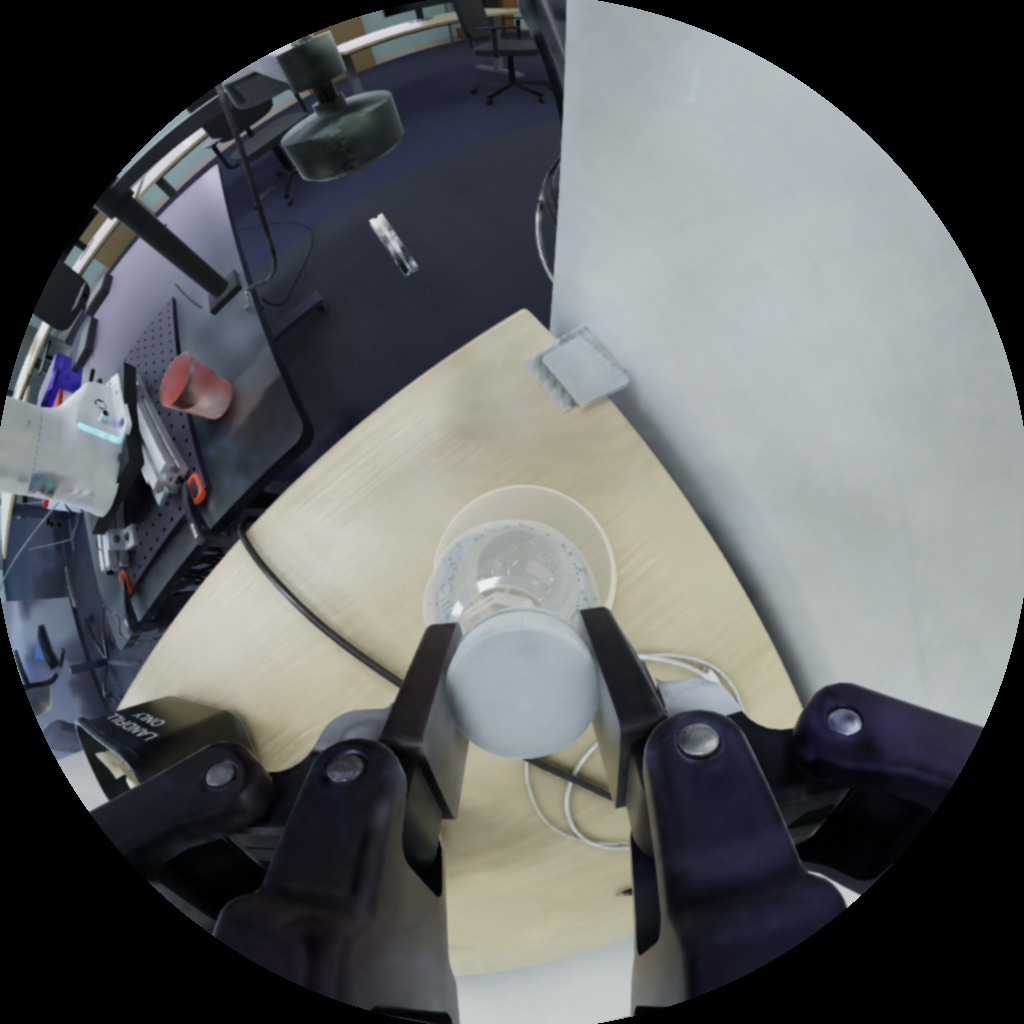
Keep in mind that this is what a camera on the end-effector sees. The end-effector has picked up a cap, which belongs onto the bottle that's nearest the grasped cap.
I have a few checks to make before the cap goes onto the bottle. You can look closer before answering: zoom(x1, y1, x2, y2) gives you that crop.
zoom(430, 550, 650, 770)
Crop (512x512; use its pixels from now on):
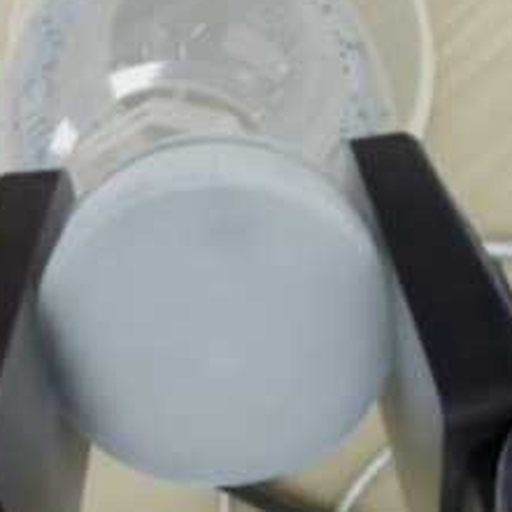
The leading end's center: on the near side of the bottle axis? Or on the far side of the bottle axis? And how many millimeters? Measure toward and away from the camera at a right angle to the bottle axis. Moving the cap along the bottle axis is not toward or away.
far side, 2 mm
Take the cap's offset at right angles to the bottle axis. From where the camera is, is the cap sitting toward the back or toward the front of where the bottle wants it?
back
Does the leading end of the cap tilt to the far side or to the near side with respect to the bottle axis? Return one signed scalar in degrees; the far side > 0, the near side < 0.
0
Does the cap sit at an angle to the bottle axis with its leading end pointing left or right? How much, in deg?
0°
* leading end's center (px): (216, 287)
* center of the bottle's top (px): (168, 218)
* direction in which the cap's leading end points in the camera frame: [0.04, 0.08, 1.00]
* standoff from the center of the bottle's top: 14 mm
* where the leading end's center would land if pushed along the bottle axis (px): (218, 240)
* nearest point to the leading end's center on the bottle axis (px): (156, 262)
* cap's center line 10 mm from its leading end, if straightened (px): (214, 335)
